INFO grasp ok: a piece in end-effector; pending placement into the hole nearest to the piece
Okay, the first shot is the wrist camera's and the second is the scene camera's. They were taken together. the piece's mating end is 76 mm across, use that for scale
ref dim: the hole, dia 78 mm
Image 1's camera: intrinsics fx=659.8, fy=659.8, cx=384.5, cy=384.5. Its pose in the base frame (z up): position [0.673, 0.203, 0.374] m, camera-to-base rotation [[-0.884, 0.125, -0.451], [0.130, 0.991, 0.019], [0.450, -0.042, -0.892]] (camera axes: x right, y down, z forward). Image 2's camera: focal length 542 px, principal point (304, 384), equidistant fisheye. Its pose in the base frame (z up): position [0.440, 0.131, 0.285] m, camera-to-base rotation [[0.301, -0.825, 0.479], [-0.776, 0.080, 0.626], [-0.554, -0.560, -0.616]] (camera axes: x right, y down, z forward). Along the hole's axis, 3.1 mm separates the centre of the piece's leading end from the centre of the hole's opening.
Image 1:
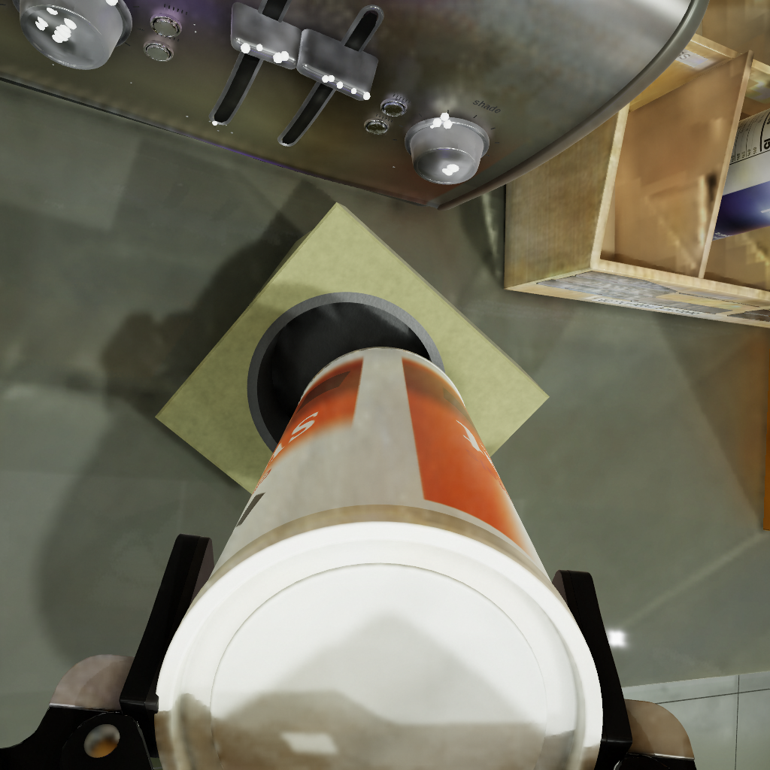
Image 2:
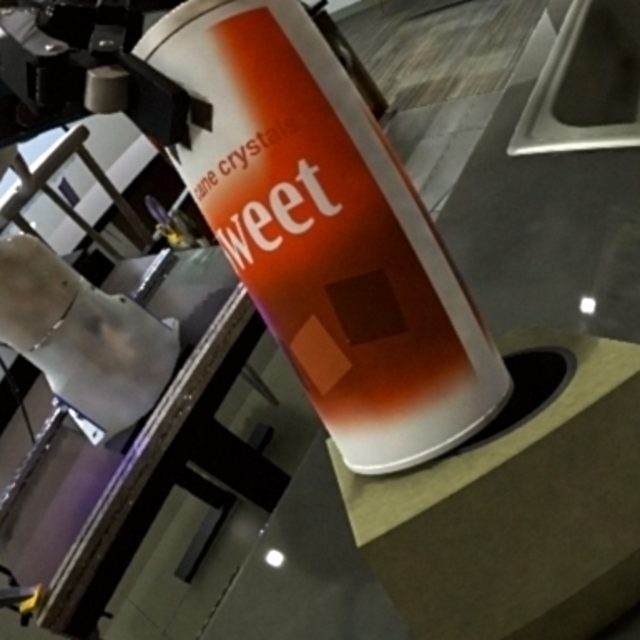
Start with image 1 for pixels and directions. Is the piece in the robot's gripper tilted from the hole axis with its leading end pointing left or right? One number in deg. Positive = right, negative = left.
0
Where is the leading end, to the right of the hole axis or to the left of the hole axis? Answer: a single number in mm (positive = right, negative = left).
+16.5
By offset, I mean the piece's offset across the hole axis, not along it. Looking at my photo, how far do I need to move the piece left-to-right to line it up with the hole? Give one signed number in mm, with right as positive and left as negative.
-16.5 mm
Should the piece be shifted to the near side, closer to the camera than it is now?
Yes
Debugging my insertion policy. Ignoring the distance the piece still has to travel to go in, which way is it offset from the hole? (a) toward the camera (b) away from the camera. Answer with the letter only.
b
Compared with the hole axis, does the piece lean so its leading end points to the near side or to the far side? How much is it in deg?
1° to the far side
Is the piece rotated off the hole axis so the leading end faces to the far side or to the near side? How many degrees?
1° to the far side
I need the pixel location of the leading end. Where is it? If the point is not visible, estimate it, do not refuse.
(381, 432)
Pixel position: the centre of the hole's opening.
(347, 392)
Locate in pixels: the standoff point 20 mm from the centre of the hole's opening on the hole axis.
(344, 404)
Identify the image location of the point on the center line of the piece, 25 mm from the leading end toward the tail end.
(381, 450)
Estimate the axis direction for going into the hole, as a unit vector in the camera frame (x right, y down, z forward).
[0.00, -0.24, 0.97]
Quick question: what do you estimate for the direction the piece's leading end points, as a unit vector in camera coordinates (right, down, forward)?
[0.00, -0.22, 0.98]
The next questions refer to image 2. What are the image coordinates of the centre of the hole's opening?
(479, 399)
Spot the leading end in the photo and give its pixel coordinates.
(427, 419)
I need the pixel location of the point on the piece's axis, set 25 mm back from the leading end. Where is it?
(400, 366)
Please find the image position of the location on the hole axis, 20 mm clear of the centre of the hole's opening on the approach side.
(458, 357)
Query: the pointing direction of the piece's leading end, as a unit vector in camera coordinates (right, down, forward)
[0.49, 0.85, 0.19]
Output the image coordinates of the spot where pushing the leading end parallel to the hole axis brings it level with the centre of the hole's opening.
(431, 425)
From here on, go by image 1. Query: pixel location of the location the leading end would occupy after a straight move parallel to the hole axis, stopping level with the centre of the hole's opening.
(381, 430)
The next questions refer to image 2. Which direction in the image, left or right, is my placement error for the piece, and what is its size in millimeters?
Left, 22.9 mm
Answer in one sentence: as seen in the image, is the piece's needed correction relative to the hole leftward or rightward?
Its needed correction is rightward.
